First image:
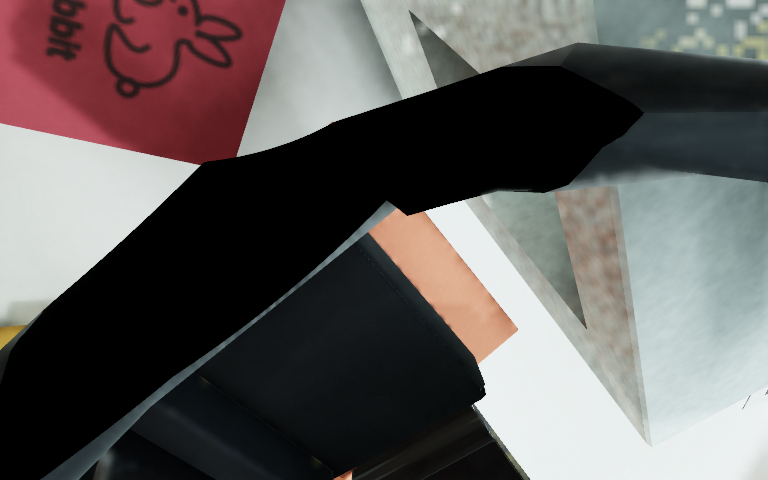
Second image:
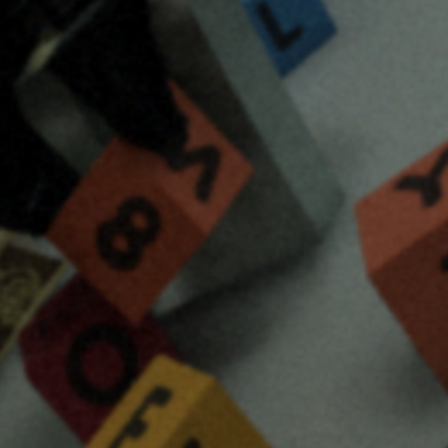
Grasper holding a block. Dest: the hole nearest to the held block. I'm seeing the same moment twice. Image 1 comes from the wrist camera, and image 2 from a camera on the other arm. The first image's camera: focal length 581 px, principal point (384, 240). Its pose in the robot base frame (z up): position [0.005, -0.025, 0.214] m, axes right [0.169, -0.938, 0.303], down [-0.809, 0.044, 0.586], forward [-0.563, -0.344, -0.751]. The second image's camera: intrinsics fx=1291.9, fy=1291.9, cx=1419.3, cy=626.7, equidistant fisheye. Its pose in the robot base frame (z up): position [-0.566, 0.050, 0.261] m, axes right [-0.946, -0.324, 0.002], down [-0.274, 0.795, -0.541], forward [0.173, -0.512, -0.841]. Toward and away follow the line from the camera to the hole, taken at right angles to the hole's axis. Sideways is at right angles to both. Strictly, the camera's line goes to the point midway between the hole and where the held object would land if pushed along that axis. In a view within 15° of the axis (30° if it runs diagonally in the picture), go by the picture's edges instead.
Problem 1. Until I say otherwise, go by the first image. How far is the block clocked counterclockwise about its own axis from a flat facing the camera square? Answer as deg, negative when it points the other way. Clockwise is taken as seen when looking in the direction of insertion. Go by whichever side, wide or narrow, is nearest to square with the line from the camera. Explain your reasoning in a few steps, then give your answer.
Across its leading end, its midline runs from (352, 134) to (474, 285)
Square to the camera, that would run from (349, 135) to (486, 296)
So it's rolled about 24° clockwise
Final answer: -24
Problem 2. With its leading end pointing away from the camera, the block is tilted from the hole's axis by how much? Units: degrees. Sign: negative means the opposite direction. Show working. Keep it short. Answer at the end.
If it were straight, the block would be seen about 87° from end-on
It's seen about 87° from end-on
Its tail end leans 87 - 87 = 0°
Final answer: 0
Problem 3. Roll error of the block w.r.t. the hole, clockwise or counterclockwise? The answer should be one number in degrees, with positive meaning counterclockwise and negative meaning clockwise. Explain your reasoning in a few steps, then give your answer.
Across its leading end, its midline runs from (352, 134) to (474, 285)
Matched to the hole, that would run from (363, 145) to (459, 270)
So it's rolled about 19° counterclockwise
Final answer: 19
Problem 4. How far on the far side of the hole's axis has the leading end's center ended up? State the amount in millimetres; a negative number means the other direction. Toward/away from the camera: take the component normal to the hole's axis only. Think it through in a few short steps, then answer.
The first image: leading end at (417, 215), hole at (496, 167)
The second image: leading end at (175, 169), hole at (142, 122)
Let g be the gap along the axis, d the offset away from the first image's camera, and s the offset downward in the first image
s ≈ 0.9 mm
In the first image it looks 21.0 mm out along the axis: 0.98 g + 0.2 d = 21.0
In the second image it looks 22.0 mm across the axis (down is positive): 0.94 d - 0.35 s = 22.0
Solving: g = 16.6 mm, d = 23.7 mm
Final answer: 23.7
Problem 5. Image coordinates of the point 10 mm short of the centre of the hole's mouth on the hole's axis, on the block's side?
(450, 192)
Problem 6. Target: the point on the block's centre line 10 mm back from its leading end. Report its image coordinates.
(385, 243)
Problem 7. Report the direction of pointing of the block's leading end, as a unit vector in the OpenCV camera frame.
[0.76, -0.65, -0.01]
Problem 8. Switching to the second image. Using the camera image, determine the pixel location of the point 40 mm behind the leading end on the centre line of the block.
(133, 221)
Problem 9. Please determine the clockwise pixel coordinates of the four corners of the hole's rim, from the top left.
(69, 95), (156, 44), (217, 150), (131, 194)
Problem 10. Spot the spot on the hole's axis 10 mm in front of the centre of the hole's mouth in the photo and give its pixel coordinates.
(131, 138)
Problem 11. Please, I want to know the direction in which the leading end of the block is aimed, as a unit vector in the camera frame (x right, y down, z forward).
[-0.39, -0.69, 0.61]
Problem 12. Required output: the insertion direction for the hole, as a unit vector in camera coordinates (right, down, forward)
[-0.25, -0.82, 0.52]
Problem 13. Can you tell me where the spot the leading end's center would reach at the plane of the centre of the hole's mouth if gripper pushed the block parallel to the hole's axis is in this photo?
(192, 142)
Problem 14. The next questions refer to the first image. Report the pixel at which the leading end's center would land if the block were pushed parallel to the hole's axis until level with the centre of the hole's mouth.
(479, 181)
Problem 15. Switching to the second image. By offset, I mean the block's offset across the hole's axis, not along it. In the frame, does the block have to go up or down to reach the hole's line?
It has to go up in the frame.
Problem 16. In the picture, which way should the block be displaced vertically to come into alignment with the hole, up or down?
Up
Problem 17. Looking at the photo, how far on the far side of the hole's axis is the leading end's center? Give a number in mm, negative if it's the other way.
-8.6
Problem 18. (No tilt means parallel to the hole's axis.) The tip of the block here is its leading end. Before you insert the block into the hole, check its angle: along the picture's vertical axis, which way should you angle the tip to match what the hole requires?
Up
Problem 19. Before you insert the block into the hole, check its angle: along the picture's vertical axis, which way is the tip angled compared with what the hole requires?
Down
